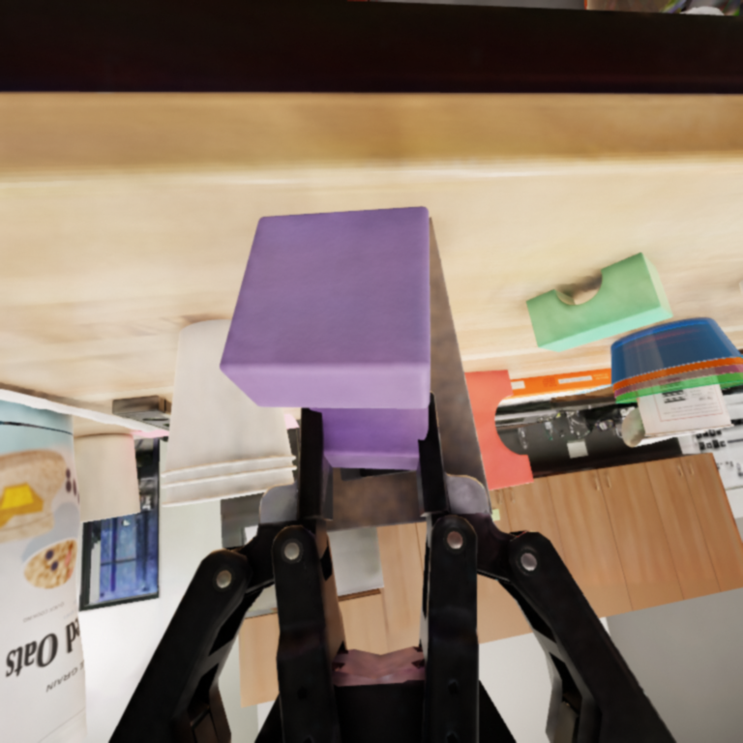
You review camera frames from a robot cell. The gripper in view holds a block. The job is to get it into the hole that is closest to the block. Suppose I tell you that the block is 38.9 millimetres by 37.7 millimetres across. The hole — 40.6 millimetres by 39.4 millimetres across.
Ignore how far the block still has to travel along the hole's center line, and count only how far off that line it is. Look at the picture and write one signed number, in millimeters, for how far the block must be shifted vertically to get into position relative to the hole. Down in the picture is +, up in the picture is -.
+2 mm
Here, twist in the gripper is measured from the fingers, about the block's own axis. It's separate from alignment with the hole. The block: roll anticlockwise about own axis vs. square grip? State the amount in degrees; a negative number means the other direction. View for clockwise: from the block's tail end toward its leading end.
-6
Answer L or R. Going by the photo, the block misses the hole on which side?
R
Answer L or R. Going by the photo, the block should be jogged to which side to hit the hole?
L
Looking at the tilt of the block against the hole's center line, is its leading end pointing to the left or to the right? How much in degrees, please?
8° left
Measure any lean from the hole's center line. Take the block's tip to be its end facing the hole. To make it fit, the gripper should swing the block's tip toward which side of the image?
Right
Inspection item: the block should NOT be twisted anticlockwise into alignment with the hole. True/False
False
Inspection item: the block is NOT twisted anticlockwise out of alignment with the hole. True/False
True
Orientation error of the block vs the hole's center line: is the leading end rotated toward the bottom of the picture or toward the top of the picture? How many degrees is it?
15° down
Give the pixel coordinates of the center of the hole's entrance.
[380, 423]
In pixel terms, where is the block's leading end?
[376, 416]
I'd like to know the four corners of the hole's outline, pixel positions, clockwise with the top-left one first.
[330, 384], [419, 366], [437, 468], [341, 481]
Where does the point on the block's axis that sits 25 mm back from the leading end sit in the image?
[366, 387]
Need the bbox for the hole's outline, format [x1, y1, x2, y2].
[330, 366, 437, 481]
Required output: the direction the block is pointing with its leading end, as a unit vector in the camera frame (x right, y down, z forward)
[0.13, 0.45, 0.88]
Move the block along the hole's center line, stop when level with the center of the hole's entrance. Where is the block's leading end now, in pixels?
[386, 419]
